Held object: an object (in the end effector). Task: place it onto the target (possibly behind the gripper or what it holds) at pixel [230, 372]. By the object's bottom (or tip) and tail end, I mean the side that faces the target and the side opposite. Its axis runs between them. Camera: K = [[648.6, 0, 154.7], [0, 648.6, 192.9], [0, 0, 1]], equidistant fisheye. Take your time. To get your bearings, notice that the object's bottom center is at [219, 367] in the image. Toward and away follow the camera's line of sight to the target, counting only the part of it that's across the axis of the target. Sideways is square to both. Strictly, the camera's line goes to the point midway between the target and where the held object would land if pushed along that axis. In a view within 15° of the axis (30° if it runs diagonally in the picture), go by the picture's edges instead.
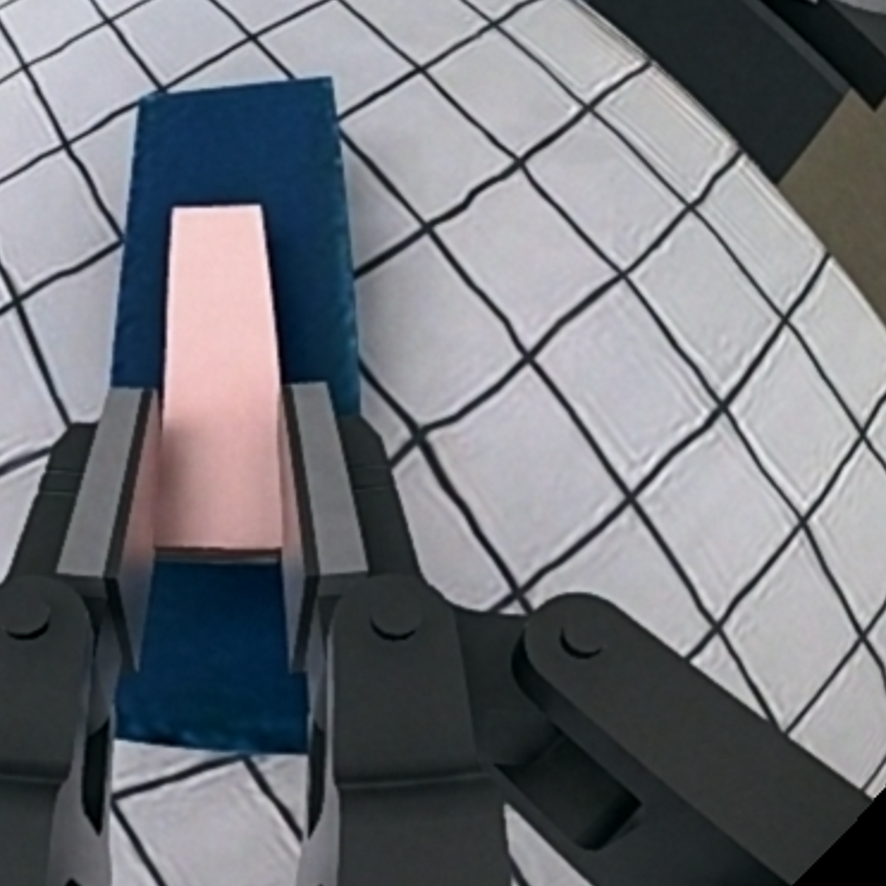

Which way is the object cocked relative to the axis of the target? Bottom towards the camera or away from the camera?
Towards
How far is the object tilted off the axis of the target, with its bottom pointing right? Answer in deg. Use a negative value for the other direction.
-12
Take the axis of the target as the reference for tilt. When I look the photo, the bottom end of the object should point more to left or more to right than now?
right
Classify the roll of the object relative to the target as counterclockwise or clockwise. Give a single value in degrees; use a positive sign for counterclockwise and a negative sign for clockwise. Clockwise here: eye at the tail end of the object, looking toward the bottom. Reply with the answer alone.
3
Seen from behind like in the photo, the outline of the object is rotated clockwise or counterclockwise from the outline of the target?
counterclockwise
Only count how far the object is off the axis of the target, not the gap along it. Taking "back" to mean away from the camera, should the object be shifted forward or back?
back
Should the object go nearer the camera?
No
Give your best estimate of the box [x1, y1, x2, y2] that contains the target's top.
[73, 73, 355, 757]
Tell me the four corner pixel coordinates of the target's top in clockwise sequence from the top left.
[137, 92], [333, 73], [355, 757], [73, 735]
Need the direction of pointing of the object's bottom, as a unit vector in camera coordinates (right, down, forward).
[0.12, 0.72, 0.68]
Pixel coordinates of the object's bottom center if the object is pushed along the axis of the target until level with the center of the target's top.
[231, 389]
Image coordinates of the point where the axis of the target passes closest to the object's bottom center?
[218, 347]
